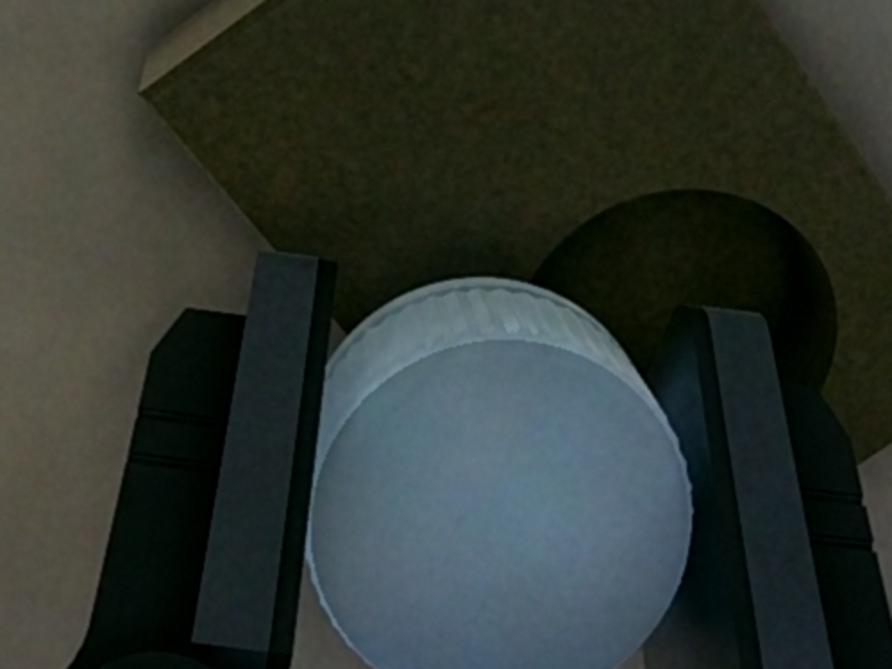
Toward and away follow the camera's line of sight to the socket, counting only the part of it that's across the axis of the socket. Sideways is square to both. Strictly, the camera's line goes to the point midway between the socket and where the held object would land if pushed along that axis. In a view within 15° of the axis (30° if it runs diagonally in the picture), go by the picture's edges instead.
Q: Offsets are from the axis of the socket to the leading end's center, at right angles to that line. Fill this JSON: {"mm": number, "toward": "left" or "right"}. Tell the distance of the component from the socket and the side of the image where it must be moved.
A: {"mm": 20.5, "toward": "right"}
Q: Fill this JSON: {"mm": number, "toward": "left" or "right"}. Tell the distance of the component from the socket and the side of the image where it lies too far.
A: {"mm": 20.5, "toward": "left"}
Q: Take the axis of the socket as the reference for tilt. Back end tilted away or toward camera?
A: toward
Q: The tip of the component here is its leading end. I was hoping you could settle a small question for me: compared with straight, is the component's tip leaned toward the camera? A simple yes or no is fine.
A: No
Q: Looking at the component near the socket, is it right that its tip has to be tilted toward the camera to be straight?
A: Yes
